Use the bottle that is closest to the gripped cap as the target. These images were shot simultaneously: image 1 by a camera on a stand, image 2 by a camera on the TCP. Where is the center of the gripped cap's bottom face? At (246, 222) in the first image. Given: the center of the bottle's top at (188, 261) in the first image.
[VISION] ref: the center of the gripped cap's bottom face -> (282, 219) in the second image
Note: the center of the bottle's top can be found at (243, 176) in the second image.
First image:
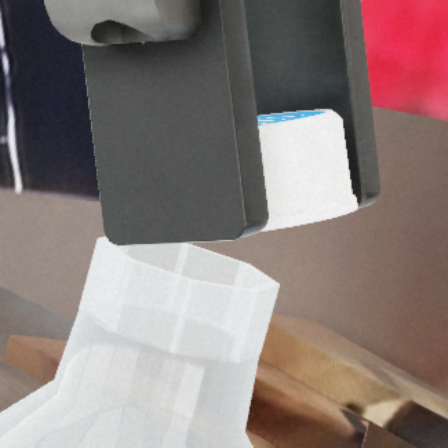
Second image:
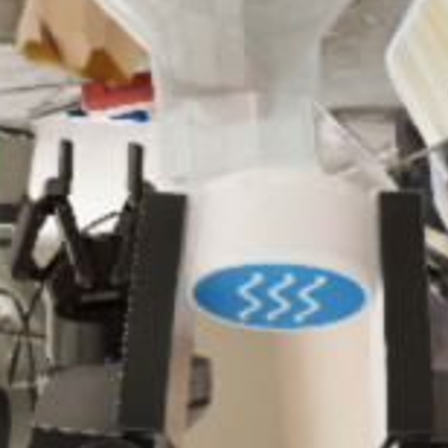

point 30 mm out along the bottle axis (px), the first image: (245, 55)
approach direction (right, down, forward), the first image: [-0.26, 0.95, 0.14]
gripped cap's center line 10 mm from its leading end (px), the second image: (280, 275)
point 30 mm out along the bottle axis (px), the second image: (260, 366)
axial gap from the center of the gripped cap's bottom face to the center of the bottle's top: 0.0069 m
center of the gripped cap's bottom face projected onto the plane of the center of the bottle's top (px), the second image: (278, 177)
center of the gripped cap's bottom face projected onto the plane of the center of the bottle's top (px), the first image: (233, 269)
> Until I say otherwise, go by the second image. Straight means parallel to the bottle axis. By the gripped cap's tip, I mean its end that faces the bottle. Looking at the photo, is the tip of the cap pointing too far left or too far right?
It's pointing too far right.
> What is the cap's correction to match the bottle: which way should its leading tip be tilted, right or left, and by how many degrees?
Left, 7 degrees
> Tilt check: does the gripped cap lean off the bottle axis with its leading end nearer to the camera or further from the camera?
further
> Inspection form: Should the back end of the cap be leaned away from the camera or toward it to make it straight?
The back end should be leaned 23° away from the camera.
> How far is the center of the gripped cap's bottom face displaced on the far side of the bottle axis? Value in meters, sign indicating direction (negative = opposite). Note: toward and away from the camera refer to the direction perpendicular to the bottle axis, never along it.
+0.0043
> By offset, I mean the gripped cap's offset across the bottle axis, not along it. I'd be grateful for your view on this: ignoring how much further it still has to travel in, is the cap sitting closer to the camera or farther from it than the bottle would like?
farther
